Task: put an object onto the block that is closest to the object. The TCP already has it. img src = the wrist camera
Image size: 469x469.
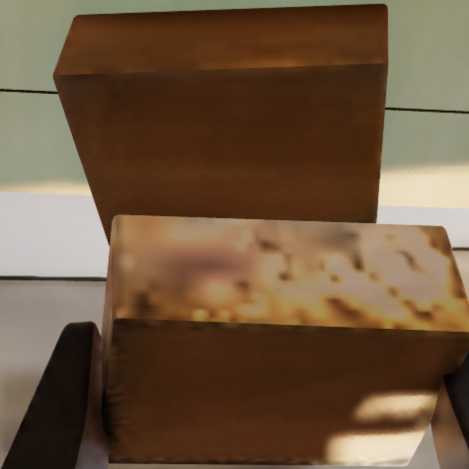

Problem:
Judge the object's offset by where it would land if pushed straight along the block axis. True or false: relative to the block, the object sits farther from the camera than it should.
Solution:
True
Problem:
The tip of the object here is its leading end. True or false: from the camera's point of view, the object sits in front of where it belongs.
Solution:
False
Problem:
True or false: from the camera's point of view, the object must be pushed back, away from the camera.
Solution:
False
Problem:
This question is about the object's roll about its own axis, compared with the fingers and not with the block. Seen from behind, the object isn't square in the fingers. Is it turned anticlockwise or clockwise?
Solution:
clockwise
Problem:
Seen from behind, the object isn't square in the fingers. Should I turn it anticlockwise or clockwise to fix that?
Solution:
anticlockwise
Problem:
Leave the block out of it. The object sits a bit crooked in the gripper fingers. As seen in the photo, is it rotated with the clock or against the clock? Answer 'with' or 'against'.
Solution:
with
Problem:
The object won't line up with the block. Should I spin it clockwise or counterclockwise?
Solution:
Spin it 12° counterclockwise.
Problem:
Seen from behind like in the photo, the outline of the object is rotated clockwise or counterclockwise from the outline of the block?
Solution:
clockwise
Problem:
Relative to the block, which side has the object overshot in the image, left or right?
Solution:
Right
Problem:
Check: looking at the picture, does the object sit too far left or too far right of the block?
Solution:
Too far right
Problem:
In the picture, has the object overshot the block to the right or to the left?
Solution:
It has overshot to the right.
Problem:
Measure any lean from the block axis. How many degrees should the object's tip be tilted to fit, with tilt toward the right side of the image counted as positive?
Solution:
-2°
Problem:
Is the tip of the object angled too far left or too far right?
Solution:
Too far right
